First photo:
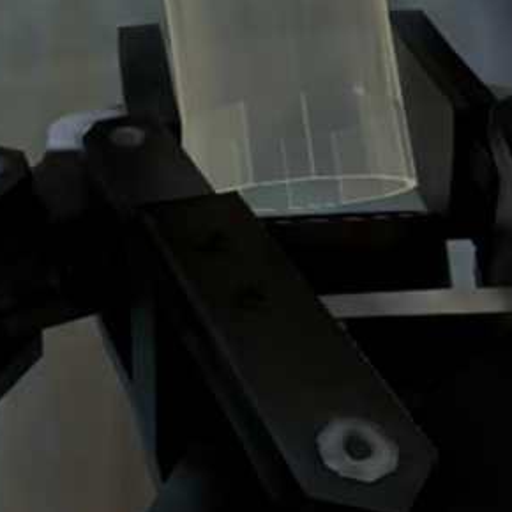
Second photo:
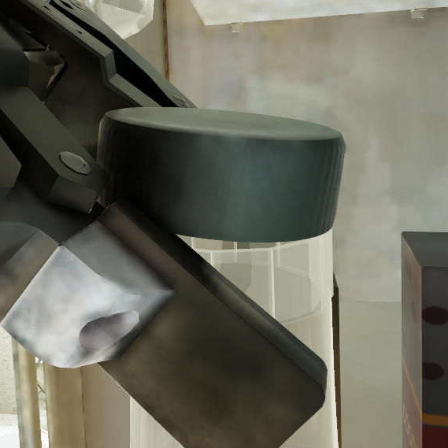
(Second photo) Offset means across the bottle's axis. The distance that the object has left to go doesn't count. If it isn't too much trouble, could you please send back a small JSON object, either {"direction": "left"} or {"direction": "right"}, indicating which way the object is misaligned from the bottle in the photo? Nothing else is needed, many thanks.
{"direction": "left"}

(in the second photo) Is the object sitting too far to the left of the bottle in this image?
Yes

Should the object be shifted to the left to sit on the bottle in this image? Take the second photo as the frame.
No

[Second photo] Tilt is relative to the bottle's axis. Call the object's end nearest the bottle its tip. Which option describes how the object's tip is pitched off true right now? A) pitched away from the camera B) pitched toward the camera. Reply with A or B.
A

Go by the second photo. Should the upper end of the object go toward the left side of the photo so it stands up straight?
Yes

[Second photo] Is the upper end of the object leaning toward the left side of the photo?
No

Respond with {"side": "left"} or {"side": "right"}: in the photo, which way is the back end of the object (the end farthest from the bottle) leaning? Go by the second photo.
{"side": "right"}
